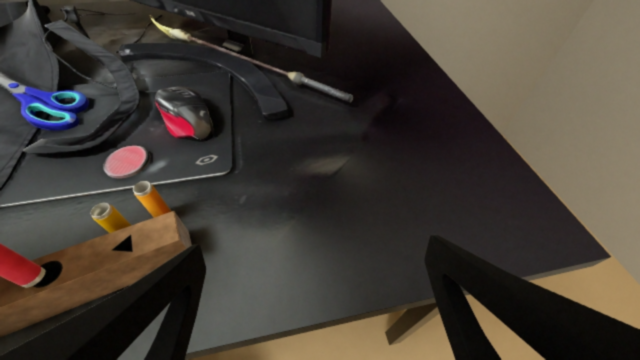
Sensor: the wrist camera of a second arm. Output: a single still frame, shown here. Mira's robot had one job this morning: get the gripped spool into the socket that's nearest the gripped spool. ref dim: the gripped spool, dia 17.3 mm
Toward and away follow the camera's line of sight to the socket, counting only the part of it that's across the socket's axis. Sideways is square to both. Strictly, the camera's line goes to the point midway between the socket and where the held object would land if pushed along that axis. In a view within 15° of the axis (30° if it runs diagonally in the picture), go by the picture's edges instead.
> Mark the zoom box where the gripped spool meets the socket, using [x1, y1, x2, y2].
[0, 240, 110, 350]
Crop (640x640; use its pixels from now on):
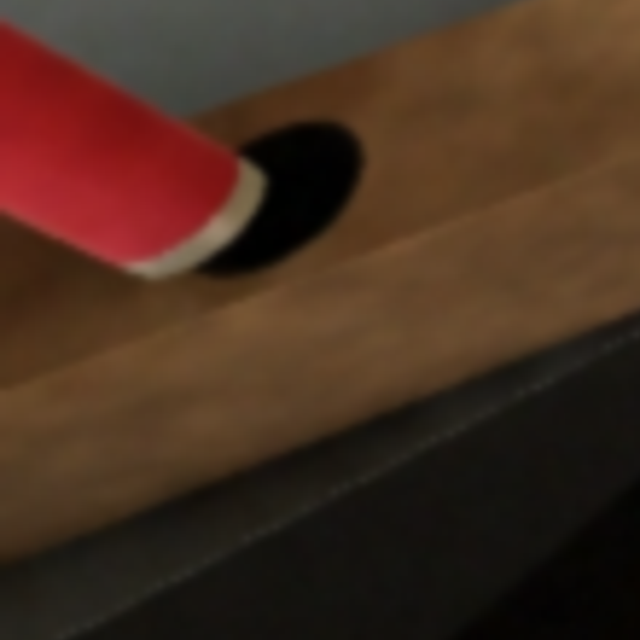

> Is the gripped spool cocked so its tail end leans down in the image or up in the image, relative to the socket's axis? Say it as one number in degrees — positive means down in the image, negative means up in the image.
-2

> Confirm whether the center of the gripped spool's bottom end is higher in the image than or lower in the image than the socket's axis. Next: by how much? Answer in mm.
lower, 6.2 mm

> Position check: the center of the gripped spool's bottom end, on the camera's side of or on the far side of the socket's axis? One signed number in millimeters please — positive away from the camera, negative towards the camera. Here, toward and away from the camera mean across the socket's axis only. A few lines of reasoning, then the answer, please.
Lower end at (202, 221), socket at (272, 196)
Gap along the axis ≈ 4.5 mm
Pushed straight in, it lands at (226, 232)
Its miss has a component of 7.1 px away from the camera
Scale that way ≈ 5.54 px/mm
Offset = 7.1 / 5.54 = 1.3 mm
Answer: 1.3

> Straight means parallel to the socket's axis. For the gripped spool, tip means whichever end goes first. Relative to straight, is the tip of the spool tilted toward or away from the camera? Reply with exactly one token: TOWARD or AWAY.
TOWARD

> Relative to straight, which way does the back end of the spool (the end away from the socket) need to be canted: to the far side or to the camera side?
Camera side
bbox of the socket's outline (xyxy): [185, 127, 356, 269]
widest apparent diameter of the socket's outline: 194 px
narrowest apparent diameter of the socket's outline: 107 px
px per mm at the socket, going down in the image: 8.8
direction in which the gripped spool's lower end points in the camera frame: [0.16, 0.70, 0.70]
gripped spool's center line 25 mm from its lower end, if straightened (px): (57, 154)
